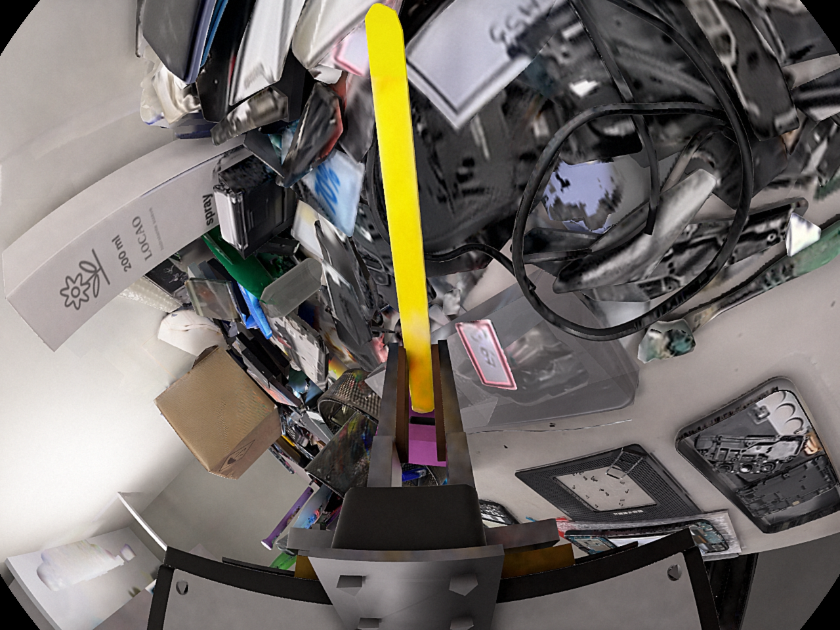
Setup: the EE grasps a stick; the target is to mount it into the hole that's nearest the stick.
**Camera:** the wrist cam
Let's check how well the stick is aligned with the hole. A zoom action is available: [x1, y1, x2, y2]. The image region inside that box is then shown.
[380, 350, 480, 450]
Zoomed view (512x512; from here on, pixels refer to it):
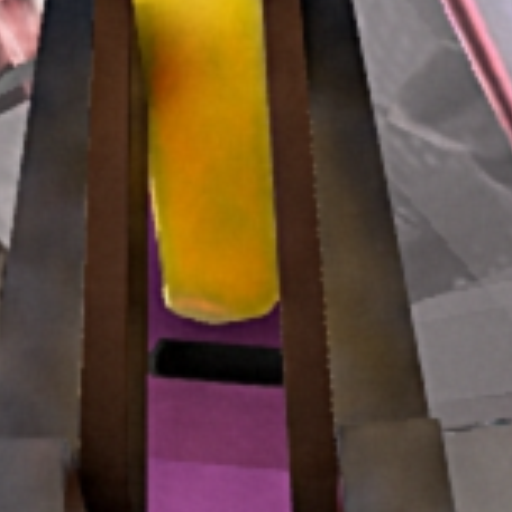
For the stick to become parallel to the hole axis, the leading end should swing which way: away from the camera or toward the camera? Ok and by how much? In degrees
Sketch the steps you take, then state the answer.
Leading end at (226, 320)
30 mm back along its center line: (204, 130)
If it were straight, that would be at (200, 134)
The difference has a component of 3.3 px away from the camera
At about 8.9 px/mm, that's 3.3 / 8.9 = 0.4 mm
Its tail end leans asin(0.4 / 30) = 1° that way, so its leading end points toward the camera
Answer: away, 1°
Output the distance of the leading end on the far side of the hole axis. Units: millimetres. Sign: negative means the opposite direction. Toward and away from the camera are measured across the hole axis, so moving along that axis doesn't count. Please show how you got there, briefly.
Leading end at (226, 320), hole at (228, 363)
Gap along the axis ≈ 4.4 mm
Pushed straight in, it lands at (229, 344)
Its miss has a component of 19.2 px away from the camera
Scale that way ≈ 8.27 px/mm
Offset = 19.2 / 8.27 = 2.3 mm
Answer: +2.3
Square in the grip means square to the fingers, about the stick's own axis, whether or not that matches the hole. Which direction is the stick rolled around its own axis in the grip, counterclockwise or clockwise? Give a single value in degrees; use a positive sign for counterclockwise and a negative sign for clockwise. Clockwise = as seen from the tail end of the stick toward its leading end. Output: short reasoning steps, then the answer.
Across its leading end, its midline runs from (187, 322) to (266, 319)
Square in the fingers, that would run from (187, 323) to (266, 318)
So it's rolled about 2° clockwise
Answer: -2
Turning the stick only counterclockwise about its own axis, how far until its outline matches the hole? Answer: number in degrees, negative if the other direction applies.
-8
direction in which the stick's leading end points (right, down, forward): [0.07, 0.76, 0.64]
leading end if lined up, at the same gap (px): (225, 340)
